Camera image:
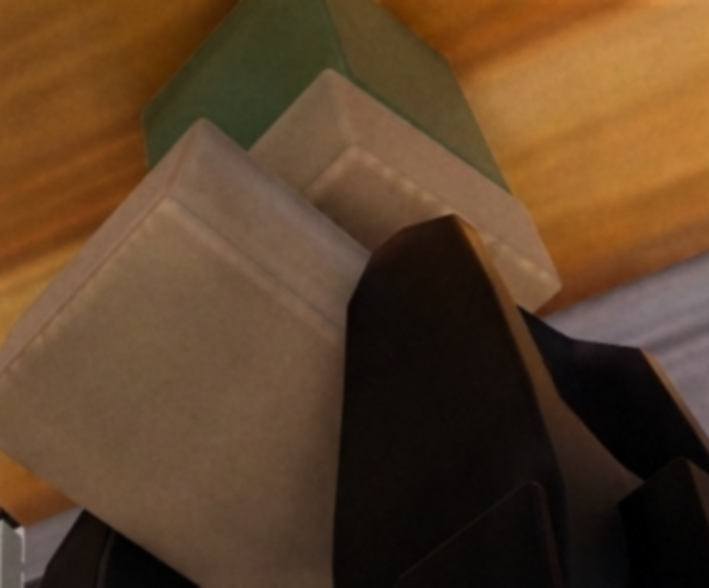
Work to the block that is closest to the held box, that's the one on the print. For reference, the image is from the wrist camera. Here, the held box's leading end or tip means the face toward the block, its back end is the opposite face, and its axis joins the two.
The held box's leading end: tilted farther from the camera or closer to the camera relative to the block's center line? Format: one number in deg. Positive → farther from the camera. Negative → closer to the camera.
13
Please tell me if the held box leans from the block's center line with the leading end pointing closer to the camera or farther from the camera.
Farther
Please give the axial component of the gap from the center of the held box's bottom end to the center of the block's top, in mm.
11.8 mm
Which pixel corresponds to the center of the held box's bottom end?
[361, 420]
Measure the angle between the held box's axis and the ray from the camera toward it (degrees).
38 degrees
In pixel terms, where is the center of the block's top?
[364, 318]
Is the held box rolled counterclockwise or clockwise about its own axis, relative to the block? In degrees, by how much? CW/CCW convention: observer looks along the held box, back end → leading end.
Counterclockwise, 1 degree
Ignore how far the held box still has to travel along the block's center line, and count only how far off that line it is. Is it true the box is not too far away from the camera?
No
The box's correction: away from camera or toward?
Toward the camera.
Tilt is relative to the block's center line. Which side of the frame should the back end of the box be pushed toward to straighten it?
Right
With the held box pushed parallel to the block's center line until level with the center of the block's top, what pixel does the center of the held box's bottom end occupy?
[337, 333]
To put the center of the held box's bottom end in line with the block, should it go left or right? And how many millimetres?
Right, 2.9 mm
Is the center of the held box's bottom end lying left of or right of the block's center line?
Left
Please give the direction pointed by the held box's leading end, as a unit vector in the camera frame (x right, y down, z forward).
[0.10, -0.53, 0.84]
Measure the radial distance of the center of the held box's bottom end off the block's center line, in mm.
3.0 mm
